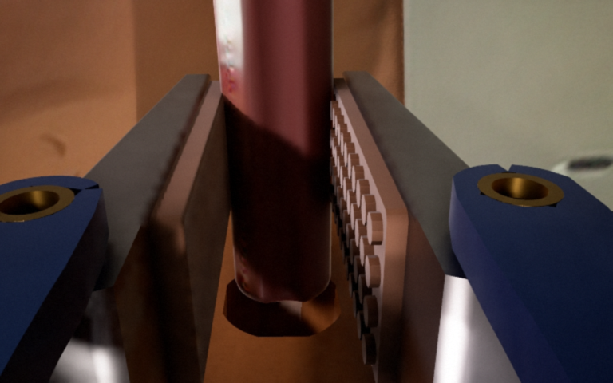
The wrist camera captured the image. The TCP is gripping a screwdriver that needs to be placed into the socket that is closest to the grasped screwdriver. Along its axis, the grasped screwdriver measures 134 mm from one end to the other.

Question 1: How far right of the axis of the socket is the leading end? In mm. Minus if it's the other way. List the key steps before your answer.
Leading end at (284, 280), socket at (283, 298)
Gap along the axis ≈ 0.7 mm
Pushed straight in, it lands at (284, 283)
Its miss has a component of 0.7 px right
Scale that way ≈ 5.31 px/mm
Offset = 0.7 / 5.31 = 0.1 mm
Answer: 0.1

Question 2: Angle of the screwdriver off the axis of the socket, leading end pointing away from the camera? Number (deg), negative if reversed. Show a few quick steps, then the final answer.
If it were straight, the screwdriver would be seen about 58° from end-on
It's seen about 58° from end-on
Its tail end leans 58 - 58 = 0°
Answer: 0

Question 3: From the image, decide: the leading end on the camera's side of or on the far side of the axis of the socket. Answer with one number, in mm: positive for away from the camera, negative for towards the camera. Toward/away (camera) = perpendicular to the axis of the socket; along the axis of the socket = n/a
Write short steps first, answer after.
Leading end at (284, 280), socket at (283, 298)
Gap along the axis ≈ 0.7 mm
Pushed straight in, it lands at (284, 283)
Its miss has a component of 15.9 px away from the camera
Scale that way ≈ 2.95 px/mm
Offset = 15.9 / 2.95 = 5.4 mm
Answer: 5.4

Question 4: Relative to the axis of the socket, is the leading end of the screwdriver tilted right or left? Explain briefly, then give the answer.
Leading end at (284, 280)
50 mm back along its center line: (275, 7)
If it were straight, that would be at (295, 8)
The difference has a component of 20.1 px left
At about 6.36 px/mm, that's 20.1 / 6.36 = 3.2 mm
Its tail end leans asin(3.2 / 50) = 4° that way, so its leading end points right
Answer: right

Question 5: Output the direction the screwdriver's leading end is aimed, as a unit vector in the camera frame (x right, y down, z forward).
[0.01, 0.92, 0.40]

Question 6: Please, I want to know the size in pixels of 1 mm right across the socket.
5.4

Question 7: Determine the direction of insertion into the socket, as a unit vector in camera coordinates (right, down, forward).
[-0.05, 0.92, 0.39]
